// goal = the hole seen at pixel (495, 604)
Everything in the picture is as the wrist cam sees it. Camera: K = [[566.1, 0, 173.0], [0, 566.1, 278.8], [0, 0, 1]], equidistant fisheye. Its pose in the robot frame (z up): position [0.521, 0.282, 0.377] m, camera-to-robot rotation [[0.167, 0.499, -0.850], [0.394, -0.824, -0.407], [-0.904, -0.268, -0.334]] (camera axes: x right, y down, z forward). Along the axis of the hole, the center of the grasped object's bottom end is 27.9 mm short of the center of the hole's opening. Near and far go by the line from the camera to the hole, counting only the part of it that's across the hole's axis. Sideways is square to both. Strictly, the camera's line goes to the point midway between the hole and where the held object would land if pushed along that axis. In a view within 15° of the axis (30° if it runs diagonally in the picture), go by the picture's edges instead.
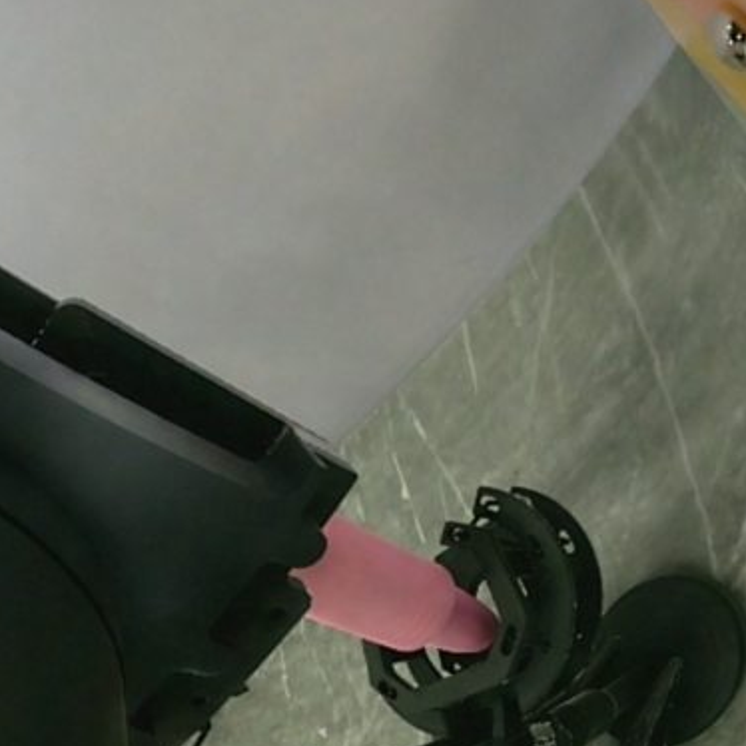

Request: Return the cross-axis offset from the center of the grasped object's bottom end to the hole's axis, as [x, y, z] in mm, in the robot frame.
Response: [-14.1, -6.7, 0.0]

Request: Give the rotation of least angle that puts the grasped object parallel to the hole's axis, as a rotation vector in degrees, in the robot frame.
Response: [7, 21, 0]

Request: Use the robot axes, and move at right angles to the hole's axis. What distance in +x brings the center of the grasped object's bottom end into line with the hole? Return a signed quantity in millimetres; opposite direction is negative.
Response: -14

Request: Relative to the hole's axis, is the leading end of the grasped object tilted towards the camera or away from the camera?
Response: towards

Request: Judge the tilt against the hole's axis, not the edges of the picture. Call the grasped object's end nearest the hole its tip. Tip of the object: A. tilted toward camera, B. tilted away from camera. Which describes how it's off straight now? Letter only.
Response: A

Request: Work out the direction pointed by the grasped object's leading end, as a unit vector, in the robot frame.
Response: [0.35, -0.12, -0.93]

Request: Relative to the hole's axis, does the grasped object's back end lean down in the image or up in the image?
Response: up

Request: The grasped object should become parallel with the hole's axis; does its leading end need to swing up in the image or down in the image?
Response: up

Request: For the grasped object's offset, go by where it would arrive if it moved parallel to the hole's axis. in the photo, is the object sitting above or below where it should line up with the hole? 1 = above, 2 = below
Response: 2

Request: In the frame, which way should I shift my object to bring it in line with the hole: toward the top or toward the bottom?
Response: top

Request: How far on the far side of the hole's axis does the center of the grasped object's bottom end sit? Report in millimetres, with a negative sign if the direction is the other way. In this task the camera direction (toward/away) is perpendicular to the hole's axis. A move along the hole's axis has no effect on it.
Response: -12
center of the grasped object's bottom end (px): (482, 631)
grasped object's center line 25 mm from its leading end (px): (440, 615)
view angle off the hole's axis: 34.1 degrees
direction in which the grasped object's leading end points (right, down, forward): [0.85, 0.52, 0.06]
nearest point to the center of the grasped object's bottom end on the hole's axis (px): (455, 611)
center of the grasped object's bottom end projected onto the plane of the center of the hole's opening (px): (521, 621)
